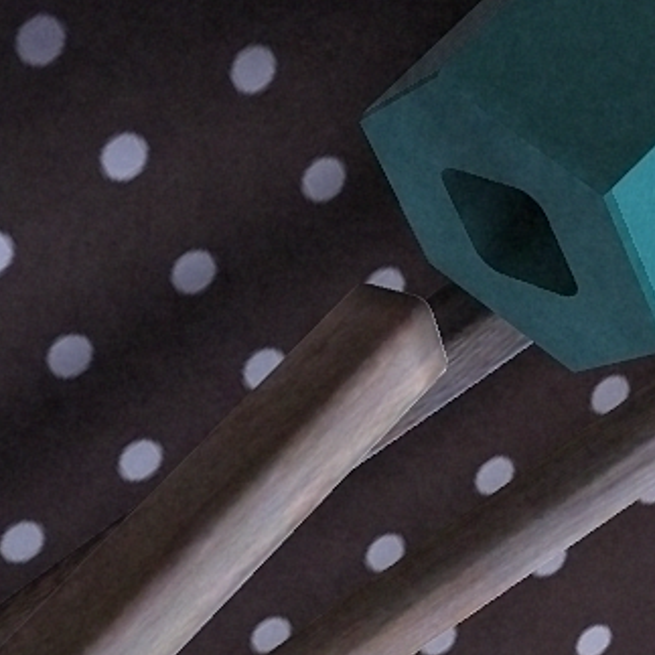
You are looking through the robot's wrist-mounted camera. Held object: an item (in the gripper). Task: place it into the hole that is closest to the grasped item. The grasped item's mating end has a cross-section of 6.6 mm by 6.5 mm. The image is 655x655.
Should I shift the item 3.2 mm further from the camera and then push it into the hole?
No. Tilt the item's tail end 11° further from the camera, pivoting on its leading end. Roll it 3° anticlockwise, as seen from its tail end. Then make that move, and push it straight in.
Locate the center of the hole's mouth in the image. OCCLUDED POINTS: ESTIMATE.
(509, 232)
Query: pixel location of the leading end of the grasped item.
(405, 323)
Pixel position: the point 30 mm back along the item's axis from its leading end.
(105, 627)
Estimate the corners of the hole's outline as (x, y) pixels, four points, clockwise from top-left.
(433, 161), (536, 194), (585, 304), (483, 267)
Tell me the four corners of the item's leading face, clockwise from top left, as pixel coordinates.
(354, 275), (431, 294), (455, 371), (379, 350)
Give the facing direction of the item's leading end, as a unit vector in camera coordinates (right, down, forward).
[0.65, -0.65, 0.40]
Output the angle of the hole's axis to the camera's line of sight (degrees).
65°
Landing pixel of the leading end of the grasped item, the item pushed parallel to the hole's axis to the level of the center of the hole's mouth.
(518, 212)
